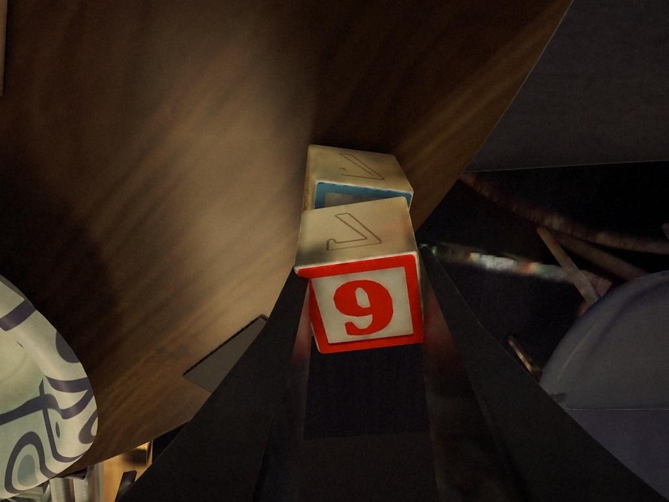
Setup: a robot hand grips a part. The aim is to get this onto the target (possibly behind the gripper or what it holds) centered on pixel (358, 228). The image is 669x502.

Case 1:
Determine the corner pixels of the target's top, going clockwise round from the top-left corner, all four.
(317, 182), (415, 193), (394, 268), (306, 261)
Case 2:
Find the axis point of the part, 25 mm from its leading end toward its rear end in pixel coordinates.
(363, 300)
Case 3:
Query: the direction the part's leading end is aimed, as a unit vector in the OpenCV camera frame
[0.02, -0.57, 0.82]
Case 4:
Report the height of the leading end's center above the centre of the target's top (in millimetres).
5.5 mm
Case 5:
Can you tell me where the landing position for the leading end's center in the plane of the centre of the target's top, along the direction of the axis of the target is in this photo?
(359, 235)
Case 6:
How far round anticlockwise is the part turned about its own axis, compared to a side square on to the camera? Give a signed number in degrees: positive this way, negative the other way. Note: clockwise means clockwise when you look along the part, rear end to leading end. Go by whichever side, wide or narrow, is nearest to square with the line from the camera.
7
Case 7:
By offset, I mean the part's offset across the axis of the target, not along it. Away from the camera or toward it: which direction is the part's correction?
Toward the camera.
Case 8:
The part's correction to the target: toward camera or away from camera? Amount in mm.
Toward camera, 2.5 mm.
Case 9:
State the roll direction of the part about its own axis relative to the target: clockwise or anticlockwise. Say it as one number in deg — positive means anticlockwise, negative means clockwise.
19
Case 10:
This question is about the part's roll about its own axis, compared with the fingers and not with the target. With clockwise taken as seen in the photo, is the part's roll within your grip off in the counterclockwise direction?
Yes
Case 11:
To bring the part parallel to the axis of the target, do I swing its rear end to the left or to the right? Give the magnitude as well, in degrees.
right, 5 degrees
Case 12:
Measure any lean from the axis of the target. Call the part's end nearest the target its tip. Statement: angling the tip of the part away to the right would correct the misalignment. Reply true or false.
false
